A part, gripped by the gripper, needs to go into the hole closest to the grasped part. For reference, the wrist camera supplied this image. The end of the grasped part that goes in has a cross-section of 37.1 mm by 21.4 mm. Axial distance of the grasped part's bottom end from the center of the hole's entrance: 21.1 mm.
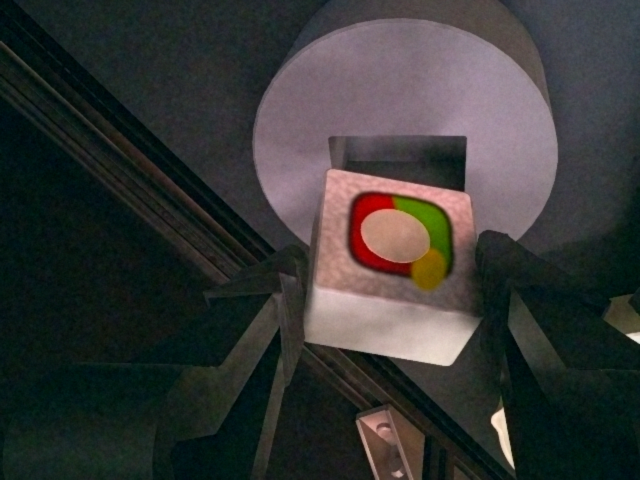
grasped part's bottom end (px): (389, 207)
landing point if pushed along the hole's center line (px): (397, 163)

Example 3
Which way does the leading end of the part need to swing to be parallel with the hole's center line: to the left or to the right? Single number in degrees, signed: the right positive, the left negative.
+6

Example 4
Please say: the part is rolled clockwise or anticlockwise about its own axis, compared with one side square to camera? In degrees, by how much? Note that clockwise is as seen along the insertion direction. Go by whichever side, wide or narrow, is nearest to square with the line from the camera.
clockwise, 13°

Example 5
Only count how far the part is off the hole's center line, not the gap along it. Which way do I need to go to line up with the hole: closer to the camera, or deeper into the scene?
Deeper into the scene.
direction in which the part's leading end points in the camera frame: [0.09, -0.75, 0.65]

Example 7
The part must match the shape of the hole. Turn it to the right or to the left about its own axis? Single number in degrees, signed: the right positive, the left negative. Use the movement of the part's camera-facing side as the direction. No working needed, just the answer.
-17

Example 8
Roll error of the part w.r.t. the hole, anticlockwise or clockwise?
clockwise

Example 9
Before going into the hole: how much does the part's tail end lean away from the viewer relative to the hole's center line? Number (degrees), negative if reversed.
+8

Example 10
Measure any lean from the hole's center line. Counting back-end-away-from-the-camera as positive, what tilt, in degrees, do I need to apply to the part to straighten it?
-8 degrees
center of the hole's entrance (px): (396, 170)

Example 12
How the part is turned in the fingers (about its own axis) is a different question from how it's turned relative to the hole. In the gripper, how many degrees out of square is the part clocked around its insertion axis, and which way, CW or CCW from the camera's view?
14° CW
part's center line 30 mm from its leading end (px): (386, 303)
